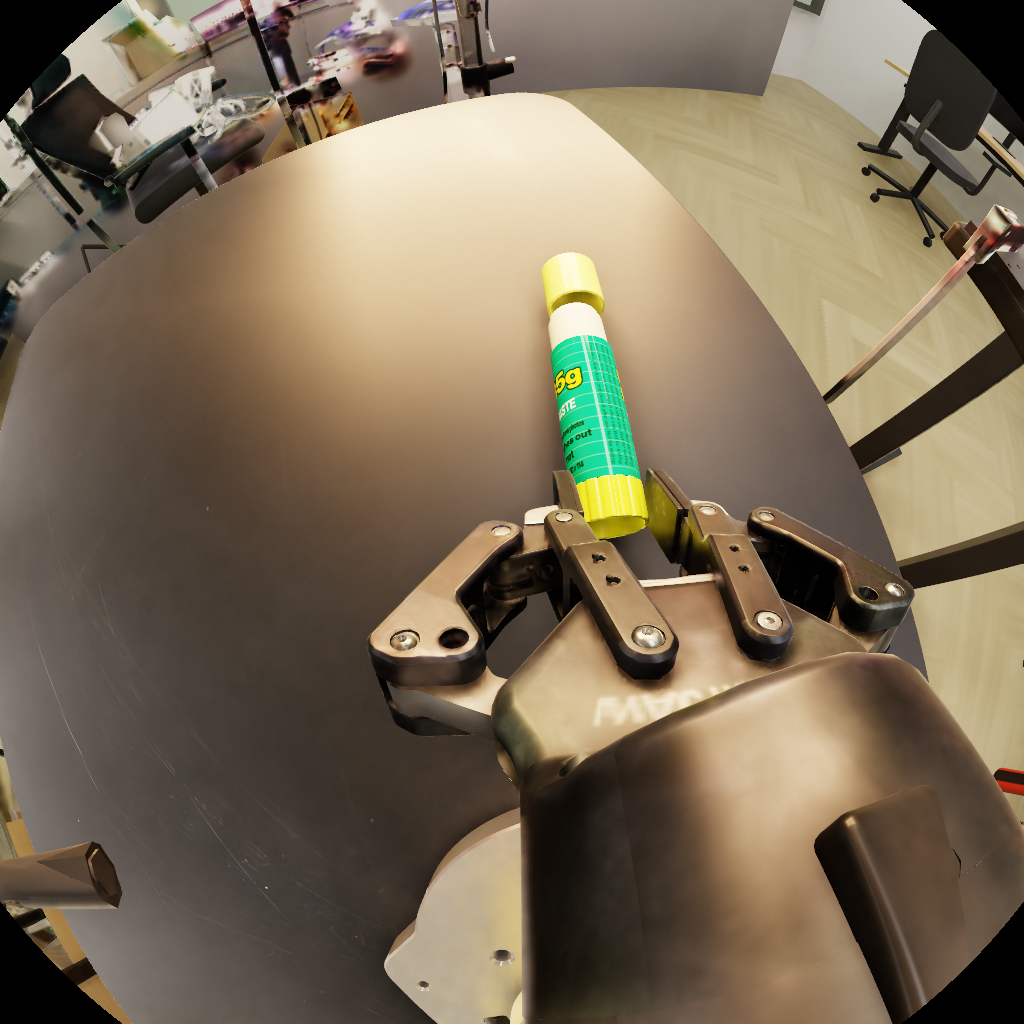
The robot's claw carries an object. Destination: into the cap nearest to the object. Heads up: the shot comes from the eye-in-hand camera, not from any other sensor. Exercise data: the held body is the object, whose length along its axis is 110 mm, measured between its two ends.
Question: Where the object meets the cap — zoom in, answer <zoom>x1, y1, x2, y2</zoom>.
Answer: <zoom>460, 200, 710, 450</zoom>
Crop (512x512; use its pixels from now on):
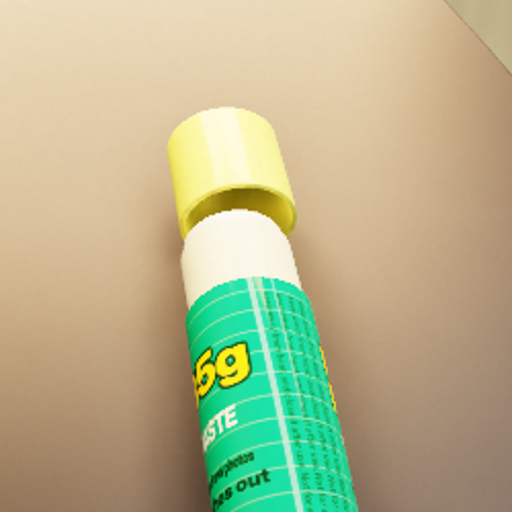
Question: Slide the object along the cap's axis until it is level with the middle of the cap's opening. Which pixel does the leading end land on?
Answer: (227, 218)
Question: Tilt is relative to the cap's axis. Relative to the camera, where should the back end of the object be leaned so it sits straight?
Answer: Away from the camera
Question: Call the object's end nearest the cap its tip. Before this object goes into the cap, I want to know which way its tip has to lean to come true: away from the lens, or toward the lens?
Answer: Toward the lens
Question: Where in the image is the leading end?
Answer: (233, 244)
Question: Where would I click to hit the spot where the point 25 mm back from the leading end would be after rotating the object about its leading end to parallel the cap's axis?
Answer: (249, 325)
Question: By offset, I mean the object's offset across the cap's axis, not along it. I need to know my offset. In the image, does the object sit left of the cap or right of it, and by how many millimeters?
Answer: Left of it, 2.5 mm
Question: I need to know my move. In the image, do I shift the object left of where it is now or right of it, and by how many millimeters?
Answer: Right of it, 2.5 mm
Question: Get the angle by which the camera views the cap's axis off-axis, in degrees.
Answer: 49.8
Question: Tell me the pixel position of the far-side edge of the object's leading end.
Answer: (239, 275)
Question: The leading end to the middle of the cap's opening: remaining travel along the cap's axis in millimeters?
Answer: 8.7 mm
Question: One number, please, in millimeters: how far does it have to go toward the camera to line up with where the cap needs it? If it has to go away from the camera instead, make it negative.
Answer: -2.9 mm
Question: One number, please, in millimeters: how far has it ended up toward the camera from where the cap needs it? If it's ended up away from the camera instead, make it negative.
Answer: +2.9 mm
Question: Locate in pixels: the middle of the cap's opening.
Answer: (238, 223)
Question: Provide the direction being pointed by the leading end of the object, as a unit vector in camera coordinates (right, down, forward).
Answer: [-0.07, -0.94, 0.34]
